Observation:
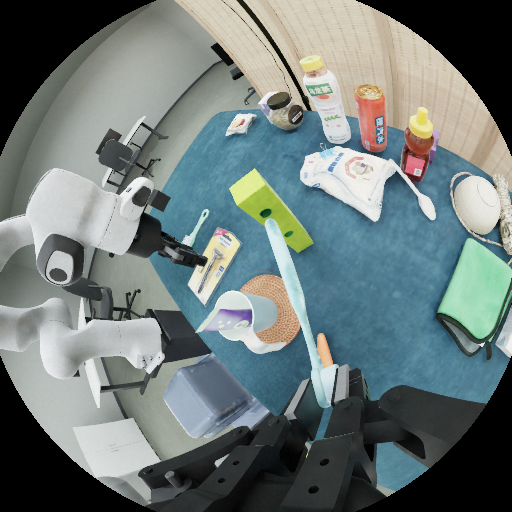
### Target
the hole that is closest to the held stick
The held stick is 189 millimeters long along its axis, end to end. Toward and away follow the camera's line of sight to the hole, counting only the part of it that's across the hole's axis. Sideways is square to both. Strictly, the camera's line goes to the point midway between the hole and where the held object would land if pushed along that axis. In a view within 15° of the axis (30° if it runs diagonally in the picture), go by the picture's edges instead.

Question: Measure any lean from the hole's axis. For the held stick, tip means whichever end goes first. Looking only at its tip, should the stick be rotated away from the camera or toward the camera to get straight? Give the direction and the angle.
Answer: Toward the camera, 22°
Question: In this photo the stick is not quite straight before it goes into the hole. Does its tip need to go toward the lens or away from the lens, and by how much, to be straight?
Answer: Toward the lens, 22°
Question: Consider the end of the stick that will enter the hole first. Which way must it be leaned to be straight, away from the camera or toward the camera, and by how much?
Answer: Toward the camera, 22°
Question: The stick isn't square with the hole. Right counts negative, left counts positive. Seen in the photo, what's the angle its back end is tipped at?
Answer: 4°
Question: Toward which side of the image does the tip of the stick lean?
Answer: Right
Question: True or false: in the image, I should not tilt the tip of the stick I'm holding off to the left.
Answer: False
